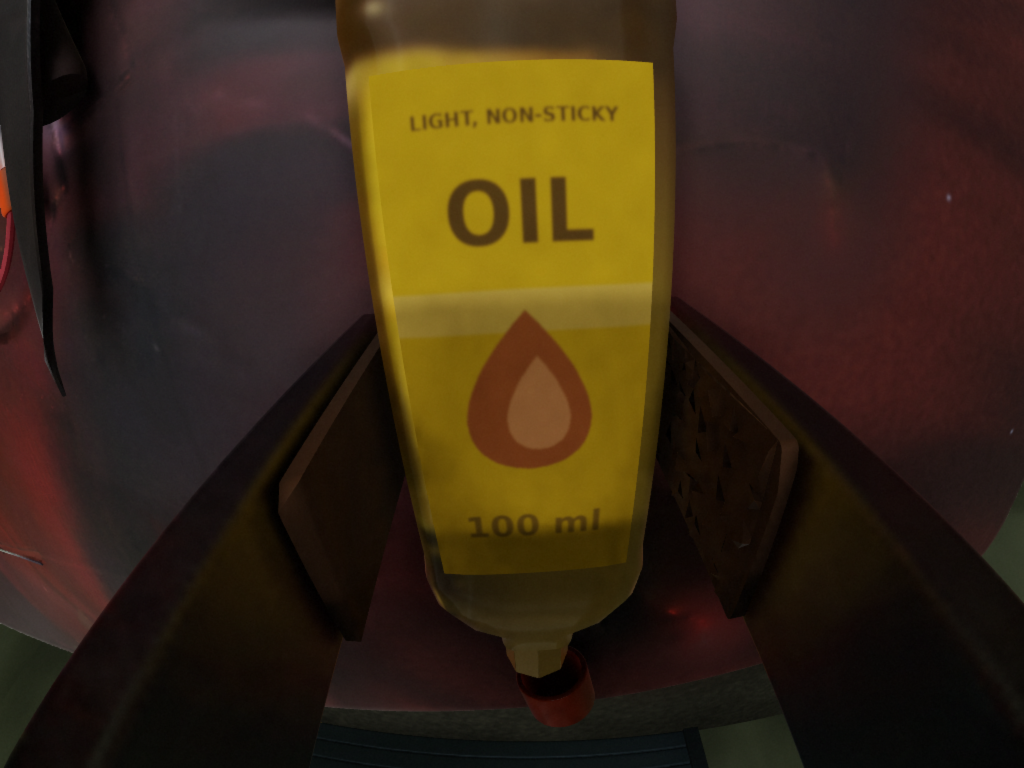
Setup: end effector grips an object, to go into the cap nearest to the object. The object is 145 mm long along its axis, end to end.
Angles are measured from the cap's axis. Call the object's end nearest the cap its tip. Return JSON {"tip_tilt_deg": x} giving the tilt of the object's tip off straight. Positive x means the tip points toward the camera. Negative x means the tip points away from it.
{"tip_tilt_deg": -6}
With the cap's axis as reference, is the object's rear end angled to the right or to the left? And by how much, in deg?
right, 10°
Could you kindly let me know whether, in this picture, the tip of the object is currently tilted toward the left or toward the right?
The tip is tilted toward the left.
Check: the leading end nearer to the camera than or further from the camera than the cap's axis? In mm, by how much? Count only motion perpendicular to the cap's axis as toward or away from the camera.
nearer, 1.2 mm
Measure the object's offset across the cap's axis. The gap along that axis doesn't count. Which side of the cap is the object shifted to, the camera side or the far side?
The camera side, 1.2 mm.
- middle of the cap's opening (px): (550, 671)
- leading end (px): (537, 652)
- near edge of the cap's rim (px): (560, 694)
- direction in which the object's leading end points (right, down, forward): [0.05, 0.88, 0.46]
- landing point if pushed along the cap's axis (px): (546, 676)
